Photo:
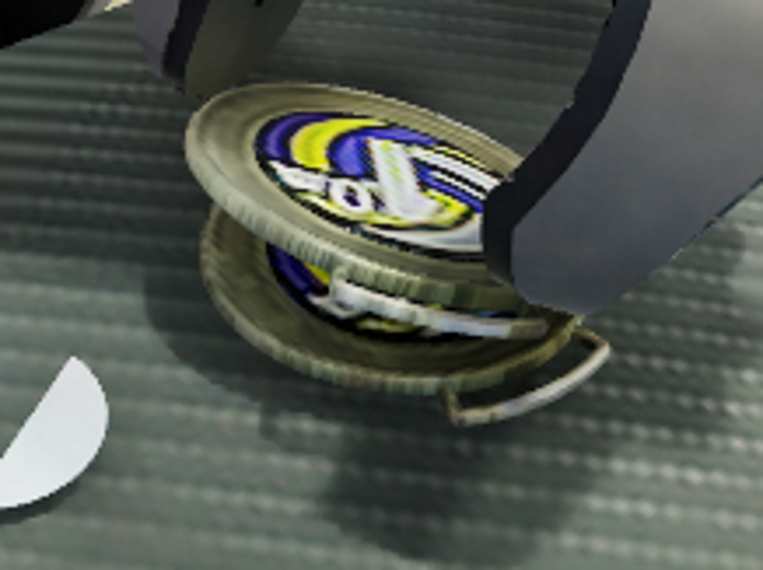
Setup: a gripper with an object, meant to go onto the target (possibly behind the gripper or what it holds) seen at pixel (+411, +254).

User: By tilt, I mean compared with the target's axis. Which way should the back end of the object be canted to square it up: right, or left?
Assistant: It should be canted left.

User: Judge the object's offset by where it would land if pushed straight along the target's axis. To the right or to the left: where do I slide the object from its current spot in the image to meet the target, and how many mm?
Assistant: To the right, 2 mm

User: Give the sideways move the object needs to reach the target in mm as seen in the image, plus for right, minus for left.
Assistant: +2 mm

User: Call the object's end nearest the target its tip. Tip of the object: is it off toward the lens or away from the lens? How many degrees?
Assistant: Toward the lens, 12°

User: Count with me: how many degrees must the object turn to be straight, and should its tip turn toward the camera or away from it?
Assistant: 12 degrees, away from the camera.

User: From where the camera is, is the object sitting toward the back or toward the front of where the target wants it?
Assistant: front
